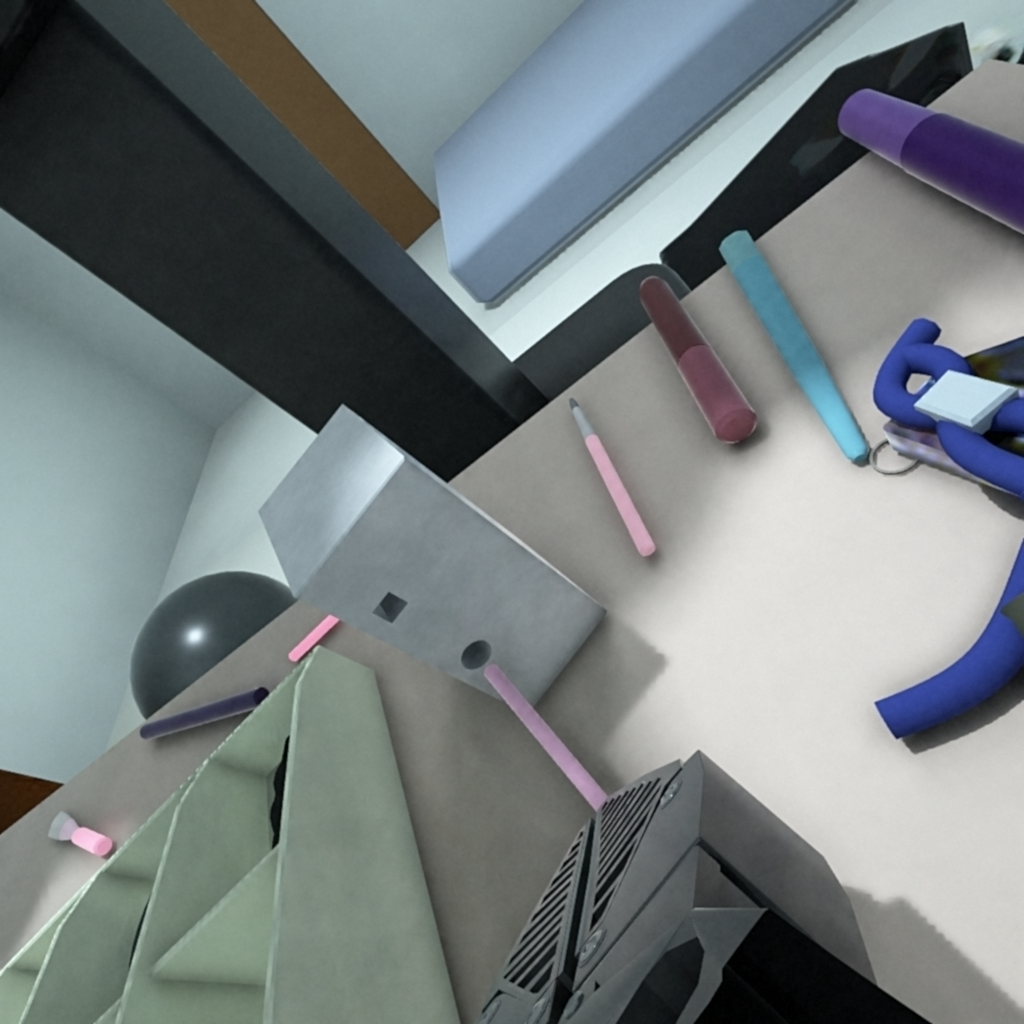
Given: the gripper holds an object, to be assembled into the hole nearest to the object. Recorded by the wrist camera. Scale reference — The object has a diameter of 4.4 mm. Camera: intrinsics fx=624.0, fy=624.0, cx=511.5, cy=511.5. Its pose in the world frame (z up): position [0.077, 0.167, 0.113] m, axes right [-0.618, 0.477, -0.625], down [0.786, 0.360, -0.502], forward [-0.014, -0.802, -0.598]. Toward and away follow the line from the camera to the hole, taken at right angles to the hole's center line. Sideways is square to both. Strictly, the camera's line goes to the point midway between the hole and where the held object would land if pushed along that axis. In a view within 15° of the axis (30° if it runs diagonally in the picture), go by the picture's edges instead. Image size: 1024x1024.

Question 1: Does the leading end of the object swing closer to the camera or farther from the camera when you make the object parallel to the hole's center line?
Farther
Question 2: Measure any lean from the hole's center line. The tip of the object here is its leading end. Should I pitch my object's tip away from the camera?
Yes.
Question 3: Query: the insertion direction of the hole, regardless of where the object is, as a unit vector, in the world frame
[0.00, -1.00, 0.00]
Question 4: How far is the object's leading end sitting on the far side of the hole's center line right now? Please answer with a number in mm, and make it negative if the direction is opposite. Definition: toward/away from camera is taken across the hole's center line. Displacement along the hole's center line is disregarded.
1
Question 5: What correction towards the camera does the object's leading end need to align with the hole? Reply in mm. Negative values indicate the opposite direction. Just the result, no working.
1
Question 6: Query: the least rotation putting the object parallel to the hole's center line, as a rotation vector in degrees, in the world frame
[17, 0, 4]
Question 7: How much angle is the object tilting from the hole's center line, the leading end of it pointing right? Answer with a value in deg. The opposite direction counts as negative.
-1
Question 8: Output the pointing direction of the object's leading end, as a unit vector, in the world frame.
[-0.06, -0.95, 0.29]
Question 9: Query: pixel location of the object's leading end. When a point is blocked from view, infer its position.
(488, 668)
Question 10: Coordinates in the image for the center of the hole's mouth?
(476, 655)
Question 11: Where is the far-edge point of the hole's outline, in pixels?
(484, 664)
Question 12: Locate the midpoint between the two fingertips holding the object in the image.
(640, 859)
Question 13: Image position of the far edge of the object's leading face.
(490, 670)
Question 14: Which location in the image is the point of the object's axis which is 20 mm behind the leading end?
(530, 718)
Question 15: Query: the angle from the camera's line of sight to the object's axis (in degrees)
62
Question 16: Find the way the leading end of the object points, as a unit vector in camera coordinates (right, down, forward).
[-0.60, -0.54, 0.59]
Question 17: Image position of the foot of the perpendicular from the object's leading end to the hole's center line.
(486, 667)
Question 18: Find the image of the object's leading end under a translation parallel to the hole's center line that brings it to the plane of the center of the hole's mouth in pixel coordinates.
(478, 655)
